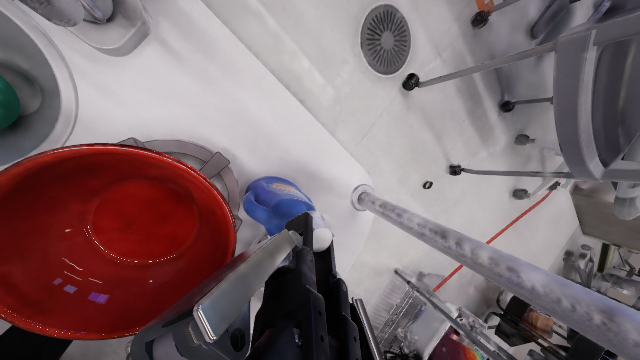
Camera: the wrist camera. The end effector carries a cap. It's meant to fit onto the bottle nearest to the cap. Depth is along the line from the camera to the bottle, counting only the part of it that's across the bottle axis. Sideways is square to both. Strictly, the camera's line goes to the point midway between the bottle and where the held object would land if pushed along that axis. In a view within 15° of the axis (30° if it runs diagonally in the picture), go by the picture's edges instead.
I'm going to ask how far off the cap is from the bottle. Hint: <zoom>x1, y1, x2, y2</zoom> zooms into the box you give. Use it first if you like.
<zoom>250, 160, 350, 260</zoom>
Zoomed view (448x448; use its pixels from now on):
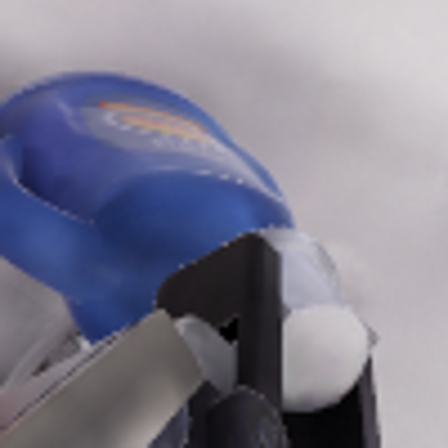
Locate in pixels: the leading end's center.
(265, 293)
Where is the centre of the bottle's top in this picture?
(205, 304)
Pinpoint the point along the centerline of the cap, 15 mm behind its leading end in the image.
(295, 333)
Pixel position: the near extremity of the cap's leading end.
(229, 241)
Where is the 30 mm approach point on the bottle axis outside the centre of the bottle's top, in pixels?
(256, 381)
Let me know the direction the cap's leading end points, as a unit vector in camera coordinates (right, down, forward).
[-0.38, -0.25, 0.89]
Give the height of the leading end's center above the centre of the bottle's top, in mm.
14.4
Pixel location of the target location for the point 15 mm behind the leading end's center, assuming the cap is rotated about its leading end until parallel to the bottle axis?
(295, 330)
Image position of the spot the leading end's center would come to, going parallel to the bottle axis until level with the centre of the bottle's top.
(241, 262)
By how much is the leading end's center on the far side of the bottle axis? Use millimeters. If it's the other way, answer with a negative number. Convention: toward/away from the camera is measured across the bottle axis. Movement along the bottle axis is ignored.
-2.8
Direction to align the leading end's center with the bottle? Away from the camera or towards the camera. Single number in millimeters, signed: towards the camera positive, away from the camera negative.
-2.8
